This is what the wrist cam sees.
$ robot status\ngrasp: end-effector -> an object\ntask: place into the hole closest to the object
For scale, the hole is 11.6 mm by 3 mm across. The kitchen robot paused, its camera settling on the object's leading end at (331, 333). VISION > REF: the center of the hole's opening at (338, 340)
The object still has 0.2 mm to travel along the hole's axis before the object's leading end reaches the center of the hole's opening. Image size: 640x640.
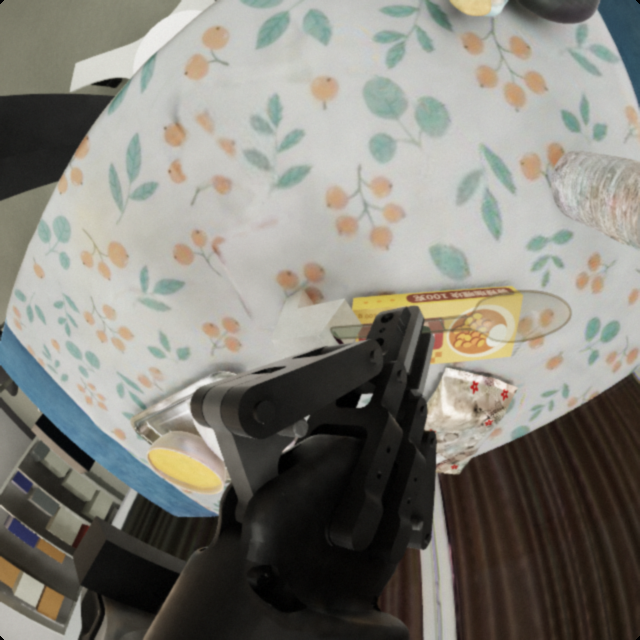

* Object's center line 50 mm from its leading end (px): (402, 327)
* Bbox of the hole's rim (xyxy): [333, 333, 344, 347]
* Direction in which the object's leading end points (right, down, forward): [-0.68, 0.09, 0.72]
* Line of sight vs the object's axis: 46 deg
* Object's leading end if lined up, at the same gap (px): (339, 340)
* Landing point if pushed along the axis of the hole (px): (331, 333)

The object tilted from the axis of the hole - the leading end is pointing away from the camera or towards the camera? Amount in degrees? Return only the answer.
Towards, 1 deg

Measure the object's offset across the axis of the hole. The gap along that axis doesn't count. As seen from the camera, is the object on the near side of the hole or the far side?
near

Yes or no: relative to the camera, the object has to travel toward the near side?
No

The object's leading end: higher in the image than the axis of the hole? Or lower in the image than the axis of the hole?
Higher

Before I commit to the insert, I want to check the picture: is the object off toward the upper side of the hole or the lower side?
It's off toward the upper side in the picture.

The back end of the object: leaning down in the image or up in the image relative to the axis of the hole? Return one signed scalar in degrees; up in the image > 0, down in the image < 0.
-1
